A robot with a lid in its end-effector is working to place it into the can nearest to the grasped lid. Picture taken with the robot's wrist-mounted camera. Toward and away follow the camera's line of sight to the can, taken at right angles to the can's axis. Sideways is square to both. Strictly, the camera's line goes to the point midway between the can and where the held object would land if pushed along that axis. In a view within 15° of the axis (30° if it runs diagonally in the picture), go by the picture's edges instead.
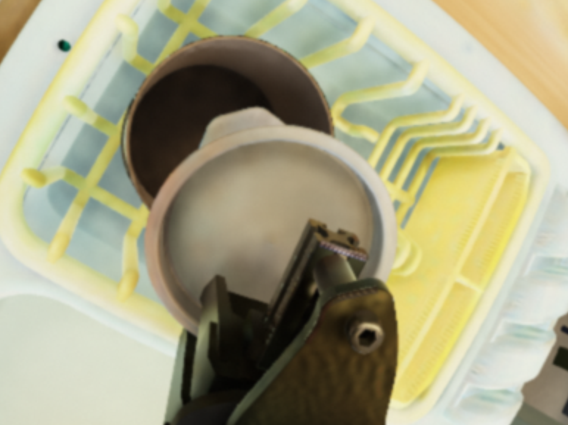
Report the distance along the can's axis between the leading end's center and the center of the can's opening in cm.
Can't tell exactly from nearly end-on: roughly 0.80 to 2.40 cm. A look from the side would help.

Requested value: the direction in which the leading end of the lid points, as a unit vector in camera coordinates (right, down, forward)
[-0.07, -0.26, 0.96]

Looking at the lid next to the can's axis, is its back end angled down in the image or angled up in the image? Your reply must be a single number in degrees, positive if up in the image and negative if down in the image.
-17

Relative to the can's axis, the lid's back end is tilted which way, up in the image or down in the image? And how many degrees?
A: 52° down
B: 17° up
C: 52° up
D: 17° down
D

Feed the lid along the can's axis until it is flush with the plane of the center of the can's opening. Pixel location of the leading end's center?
[256, 228]

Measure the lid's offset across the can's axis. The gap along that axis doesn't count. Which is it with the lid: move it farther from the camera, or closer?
Move it closer to the camera, 15.1 mm.

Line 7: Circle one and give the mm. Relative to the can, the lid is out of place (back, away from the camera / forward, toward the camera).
Back, away from the camera, 15.1 mm

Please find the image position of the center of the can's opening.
[235, 142]

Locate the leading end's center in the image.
[270, 237]

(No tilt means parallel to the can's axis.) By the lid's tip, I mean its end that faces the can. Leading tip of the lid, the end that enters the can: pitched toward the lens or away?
Away

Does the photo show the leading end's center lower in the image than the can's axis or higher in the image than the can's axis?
Lower

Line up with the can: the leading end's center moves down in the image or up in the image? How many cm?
Up, 2.16 cm
